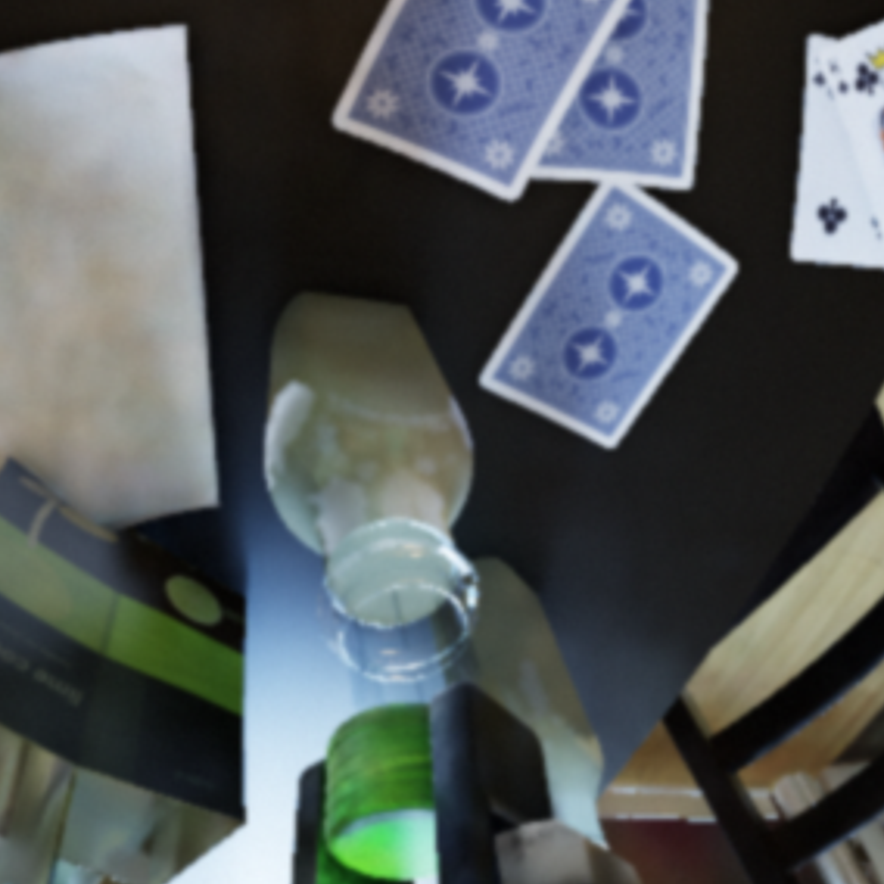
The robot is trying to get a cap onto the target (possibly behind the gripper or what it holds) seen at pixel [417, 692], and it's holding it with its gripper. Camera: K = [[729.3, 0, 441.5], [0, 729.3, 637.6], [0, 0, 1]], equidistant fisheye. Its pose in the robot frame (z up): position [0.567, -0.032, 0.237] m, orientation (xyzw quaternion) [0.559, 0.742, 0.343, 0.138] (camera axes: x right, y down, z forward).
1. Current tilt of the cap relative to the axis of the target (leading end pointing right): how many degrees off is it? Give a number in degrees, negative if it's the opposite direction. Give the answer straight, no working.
7

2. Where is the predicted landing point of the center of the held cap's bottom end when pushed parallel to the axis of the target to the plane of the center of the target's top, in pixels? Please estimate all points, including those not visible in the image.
[403, 734]

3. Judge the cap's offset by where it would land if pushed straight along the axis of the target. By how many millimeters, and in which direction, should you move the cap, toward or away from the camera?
9.4 mm toward the camera

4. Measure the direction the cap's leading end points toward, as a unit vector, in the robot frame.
[-0.10, 0.09, -0.99]

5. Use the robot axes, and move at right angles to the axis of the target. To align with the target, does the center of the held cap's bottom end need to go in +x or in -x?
-x

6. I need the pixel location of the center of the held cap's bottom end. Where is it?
[406, 750]

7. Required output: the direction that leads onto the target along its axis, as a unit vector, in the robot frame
[0.00, 0.00, -1.00]

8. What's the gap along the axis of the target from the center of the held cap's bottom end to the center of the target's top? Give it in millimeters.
3.5 mm

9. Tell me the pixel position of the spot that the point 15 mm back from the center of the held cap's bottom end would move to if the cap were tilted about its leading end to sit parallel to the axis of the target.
[421, 827]

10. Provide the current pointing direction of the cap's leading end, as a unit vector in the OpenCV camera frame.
[-0.06, -0.72, 0.69]

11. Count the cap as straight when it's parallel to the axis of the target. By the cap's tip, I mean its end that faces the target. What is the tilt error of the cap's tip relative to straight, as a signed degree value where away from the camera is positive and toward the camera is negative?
-3°

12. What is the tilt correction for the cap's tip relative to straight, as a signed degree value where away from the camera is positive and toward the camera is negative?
+3°
